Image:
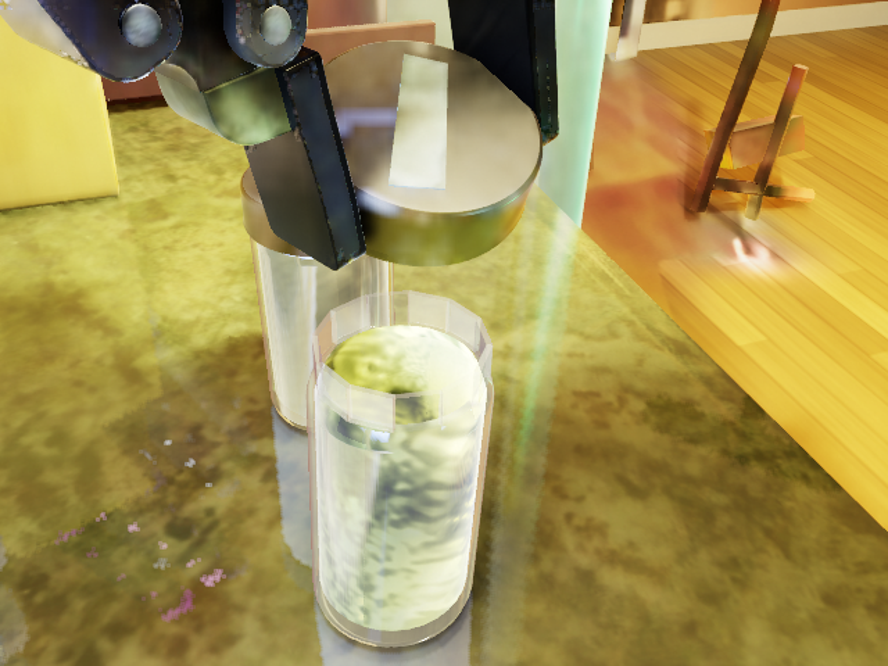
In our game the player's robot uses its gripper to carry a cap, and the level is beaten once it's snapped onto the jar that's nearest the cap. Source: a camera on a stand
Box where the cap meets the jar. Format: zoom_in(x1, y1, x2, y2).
zoom_in(120, 0, 620, 500)
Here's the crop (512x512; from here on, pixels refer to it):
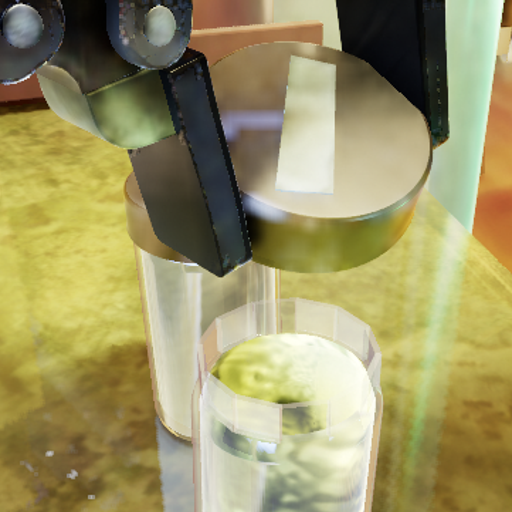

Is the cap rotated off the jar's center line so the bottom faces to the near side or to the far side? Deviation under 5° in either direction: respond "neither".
Far side

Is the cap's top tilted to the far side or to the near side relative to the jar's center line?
Near side

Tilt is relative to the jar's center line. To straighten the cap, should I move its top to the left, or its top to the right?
Top to the left

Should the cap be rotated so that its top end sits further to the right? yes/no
no

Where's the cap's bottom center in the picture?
(298, 176)

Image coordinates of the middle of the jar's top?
(288, 348)

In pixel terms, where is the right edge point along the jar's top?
(381, 349)

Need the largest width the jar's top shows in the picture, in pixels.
184

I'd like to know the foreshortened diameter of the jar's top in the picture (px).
110

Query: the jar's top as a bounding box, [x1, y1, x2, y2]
[196, 297, 380, 408]

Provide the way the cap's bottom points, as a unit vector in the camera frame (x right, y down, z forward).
[-0.20, 0.54, 0.82]

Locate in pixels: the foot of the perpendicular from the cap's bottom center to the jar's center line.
(289, 177)
